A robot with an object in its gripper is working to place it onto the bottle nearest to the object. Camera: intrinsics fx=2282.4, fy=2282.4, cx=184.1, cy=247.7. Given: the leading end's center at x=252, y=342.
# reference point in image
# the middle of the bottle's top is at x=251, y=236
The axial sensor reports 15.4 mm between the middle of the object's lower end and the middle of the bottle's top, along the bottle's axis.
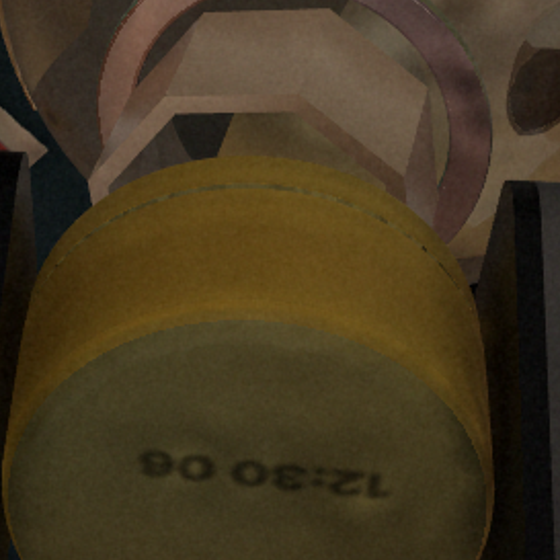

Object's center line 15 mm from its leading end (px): x=245, y=491
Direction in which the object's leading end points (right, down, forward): [0.05, -0.57, 0.82]
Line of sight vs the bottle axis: 34.6°
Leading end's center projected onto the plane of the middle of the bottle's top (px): x=292, y=220
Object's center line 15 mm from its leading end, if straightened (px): x=205, y=483
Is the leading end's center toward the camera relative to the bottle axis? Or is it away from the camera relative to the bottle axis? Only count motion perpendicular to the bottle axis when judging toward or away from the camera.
Toward
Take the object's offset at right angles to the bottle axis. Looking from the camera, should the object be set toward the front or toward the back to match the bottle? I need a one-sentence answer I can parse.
It should be set toward the back.
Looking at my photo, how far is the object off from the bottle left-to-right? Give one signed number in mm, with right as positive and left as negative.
+2.4 mm
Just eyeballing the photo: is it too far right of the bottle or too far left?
It's too far right.
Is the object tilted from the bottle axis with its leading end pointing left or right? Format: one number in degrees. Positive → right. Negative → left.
-9.6
